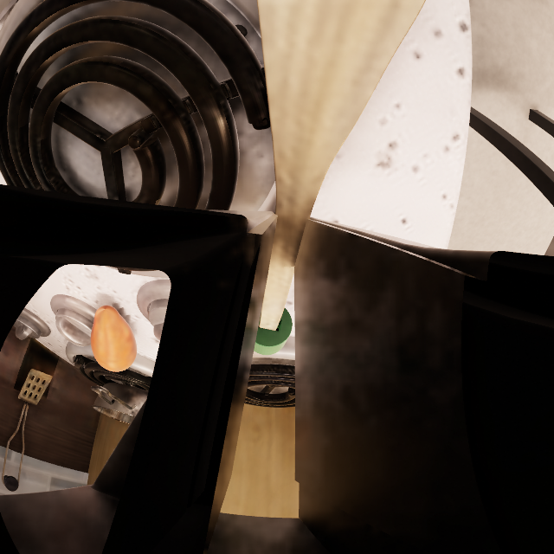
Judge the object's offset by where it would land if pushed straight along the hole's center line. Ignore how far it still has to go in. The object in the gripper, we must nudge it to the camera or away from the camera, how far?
Away from the camera, 3 mm.
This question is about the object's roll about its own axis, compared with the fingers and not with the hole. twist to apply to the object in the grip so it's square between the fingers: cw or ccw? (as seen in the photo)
ccw
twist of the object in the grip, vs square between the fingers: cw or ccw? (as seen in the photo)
cw
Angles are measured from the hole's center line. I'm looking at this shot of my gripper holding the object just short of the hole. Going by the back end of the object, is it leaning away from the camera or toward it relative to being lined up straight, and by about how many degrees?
Away from the camera, 12°
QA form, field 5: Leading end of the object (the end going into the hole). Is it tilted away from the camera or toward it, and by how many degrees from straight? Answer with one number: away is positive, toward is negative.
-12°
